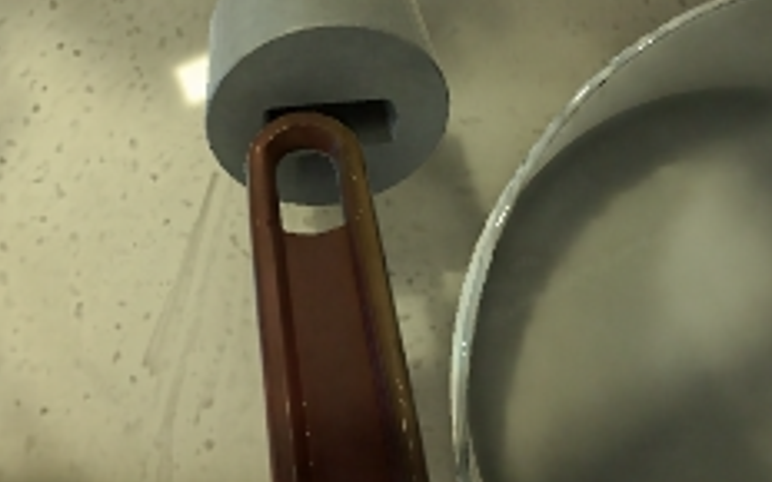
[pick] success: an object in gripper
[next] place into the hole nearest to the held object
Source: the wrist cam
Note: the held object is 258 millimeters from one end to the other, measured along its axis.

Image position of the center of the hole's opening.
(328, 126)
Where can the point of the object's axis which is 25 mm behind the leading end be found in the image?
(314, 247)
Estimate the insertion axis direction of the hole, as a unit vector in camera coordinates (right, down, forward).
[-0.09, -0.67, 0.74]
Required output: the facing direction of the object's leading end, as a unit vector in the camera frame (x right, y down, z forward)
[-0.12, -0.83, 0.55]
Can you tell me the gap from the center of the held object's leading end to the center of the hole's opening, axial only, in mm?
3
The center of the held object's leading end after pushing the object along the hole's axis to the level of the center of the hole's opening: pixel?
(297, 108)
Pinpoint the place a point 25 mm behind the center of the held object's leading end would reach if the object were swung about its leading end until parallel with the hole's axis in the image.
(309, 227)
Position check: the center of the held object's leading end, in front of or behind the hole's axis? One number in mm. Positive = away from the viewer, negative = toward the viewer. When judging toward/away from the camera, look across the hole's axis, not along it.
-5
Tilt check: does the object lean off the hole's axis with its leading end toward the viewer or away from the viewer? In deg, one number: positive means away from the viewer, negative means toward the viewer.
-14
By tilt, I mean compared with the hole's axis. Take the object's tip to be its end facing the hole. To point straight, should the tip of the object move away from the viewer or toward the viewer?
away
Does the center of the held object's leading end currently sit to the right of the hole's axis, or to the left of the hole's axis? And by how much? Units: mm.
5 mm left
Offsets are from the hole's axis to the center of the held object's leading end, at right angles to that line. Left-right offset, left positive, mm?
5 mm
